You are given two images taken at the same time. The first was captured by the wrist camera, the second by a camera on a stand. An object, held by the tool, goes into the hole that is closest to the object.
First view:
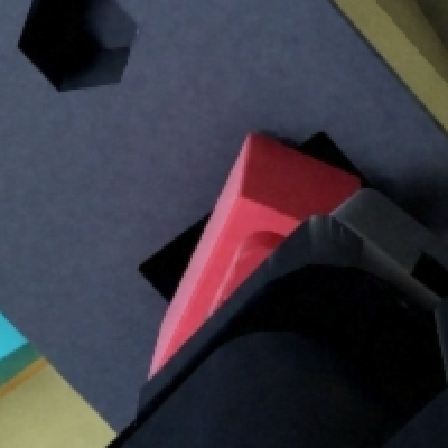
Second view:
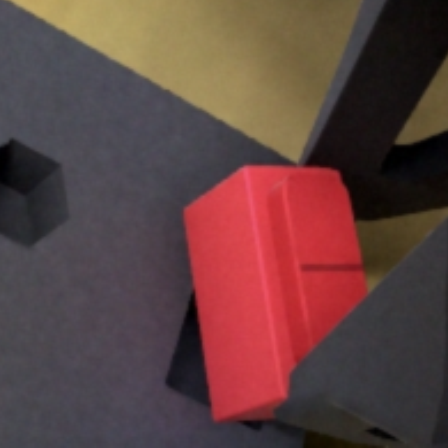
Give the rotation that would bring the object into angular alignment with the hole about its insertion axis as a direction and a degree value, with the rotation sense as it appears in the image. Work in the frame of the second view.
clockwise 27.1 deg
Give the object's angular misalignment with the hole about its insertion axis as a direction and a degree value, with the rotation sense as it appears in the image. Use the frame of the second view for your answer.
anticlockwise 27.1 deg
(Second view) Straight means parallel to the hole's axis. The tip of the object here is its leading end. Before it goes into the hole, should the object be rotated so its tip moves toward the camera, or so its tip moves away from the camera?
It should be rotated so its tip moves toward the camera.
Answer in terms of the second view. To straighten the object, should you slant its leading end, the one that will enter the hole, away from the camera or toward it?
toward
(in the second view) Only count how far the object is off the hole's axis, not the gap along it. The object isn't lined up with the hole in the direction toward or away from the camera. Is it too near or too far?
Too near
